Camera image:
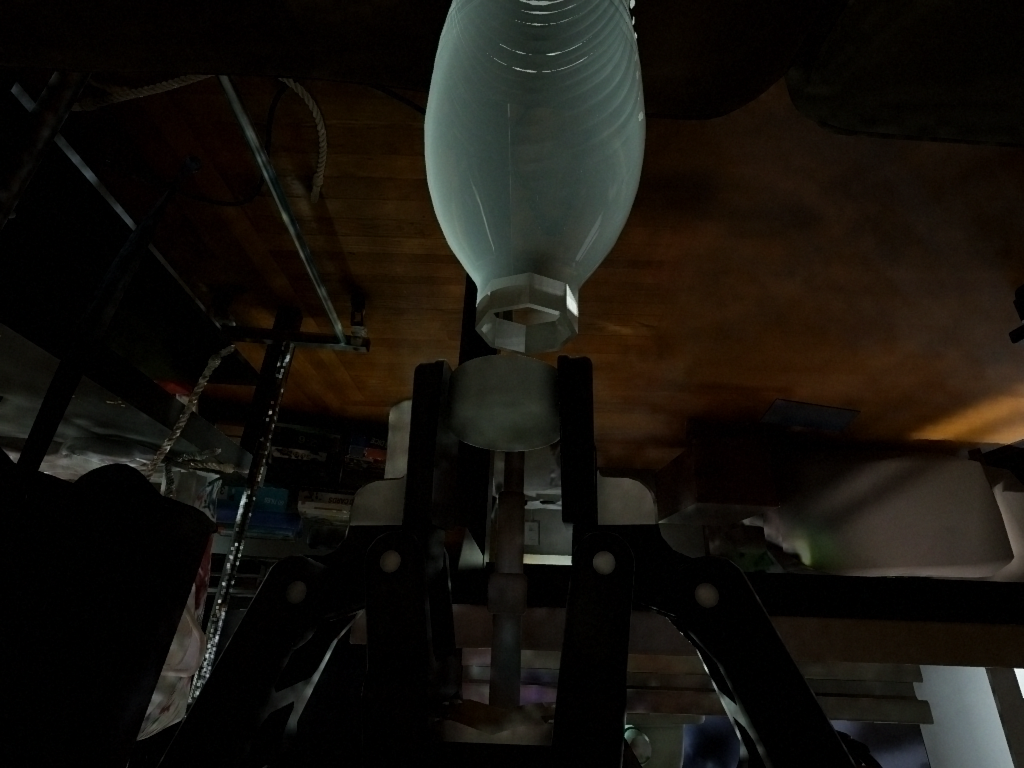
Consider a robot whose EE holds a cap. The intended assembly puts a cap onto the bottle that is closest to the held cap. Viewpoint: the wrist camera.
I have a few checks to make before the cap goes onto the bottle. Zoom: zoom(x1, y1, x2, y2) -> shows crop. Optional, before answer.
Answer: zoom(390, 190, 650, 450)
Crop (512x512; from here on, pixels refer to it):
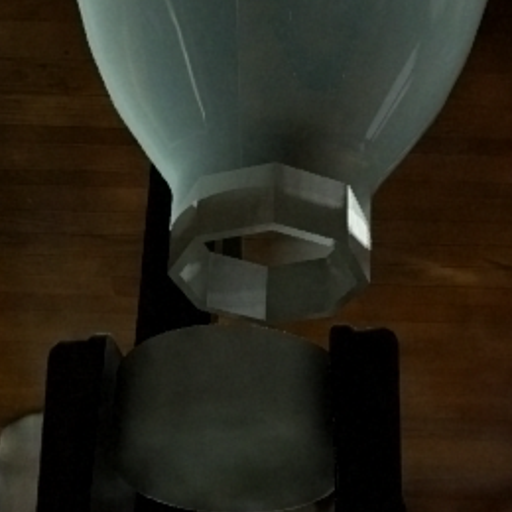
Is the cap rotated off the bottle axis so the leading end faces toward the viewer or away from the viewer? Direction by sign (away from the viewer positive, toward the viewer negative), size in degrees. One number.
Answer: +5
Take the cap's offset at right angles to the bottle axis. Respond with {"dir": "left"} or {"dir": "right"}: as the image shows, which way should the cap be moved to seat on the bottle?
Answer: {"dir": "right"}
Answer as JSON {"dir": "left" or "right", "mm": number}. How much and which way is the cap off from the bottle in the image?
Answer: {"dir": "left", "mm": 3.9}
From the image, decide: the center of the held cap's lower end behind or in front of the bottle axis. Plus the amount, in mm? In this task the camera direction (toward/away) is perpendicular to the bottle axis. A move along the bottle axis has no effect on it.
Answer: behind, 8.7 mm
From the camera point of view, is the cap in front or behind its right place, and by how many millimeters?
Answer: Behind, 8.7 mm
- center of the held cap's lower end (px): (233, 385)
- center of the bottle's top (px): (268, 279)
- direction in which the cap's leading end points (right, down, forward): [0.04, -0.87, 0.49]
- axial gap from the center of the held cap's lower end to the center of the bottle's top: 10.6 mm
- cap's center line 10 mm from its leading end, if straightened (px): (230, 460)
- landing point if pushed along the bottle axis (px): (236, 311)
